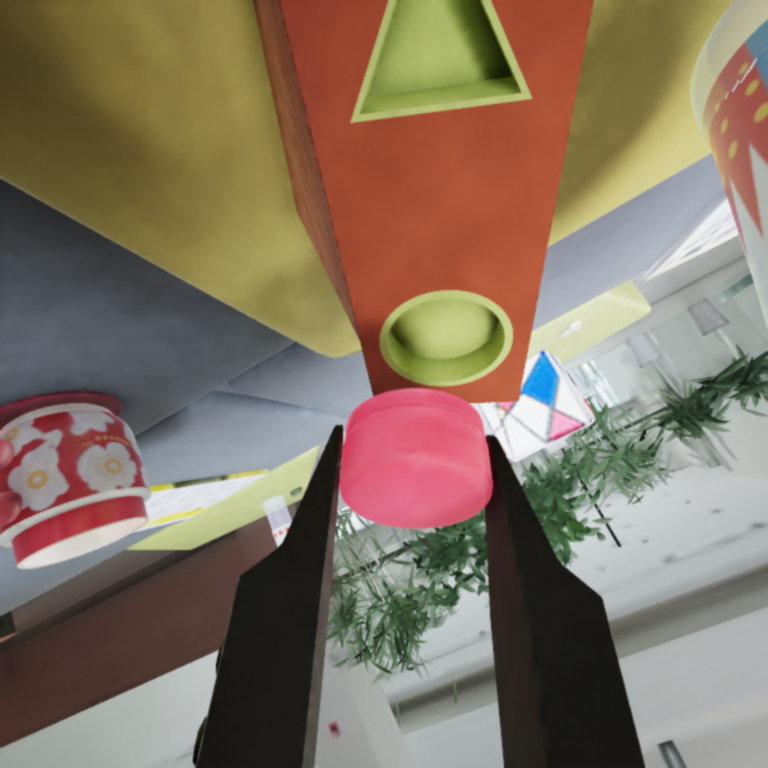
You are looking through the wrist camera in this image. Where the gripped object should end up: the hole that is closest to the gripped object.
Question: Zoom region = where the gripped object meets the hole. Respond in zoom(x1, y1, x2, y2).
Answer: zoom(200, 190, 640, 630)
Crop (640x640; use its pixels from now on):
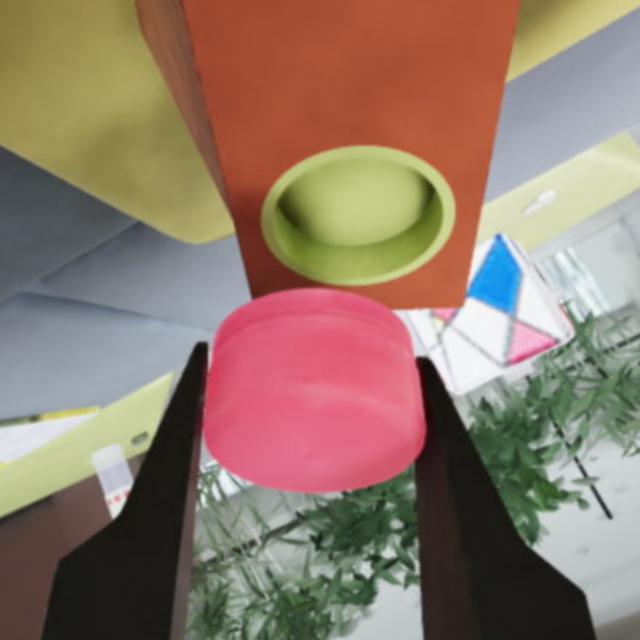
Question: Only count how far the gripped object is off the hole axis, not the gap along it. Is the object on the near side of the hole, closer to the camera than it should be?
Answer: Yes
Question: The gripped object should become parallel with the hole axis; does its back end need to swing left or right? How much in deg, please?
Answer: 1° left
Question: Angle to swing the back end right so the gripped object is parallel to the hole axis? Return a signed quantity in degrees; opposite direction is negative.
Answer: -1
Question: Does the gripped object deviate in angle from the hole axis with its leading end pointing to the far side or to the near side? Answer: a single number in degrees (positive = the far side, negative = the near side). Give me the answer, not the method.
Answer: 0
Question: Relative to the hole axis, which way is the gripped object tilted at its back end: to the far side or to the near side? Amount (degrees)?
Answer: 0°
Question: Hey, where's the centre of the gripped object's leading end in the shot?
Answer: (311, 350)
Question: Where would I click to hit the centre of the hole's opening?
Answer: (356, 224)
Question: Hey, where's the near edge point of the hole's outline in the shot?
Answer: (356, 156)
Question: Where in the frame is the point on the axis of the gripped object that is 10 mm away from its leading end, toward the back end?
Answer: (312, 405)
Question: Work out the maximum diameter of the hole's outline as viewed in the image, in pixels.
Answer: 171
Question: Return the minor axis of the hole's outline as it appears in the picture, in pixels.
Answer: 122
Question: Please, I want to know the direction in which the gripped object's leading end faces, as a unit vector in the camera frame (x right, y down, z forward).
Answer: [0.03, -0.76, 0.65]
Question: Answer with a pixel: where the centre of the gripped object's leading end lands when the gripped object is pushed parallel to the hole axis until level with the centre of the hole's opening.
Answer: (312, 197)
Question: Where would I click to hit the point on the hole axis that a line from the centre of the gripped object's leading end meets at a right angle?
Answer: (366, 376)
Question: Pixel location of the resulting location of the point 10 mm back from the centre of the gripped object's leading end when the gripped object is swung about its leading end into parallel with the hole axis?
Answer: (311, 405)
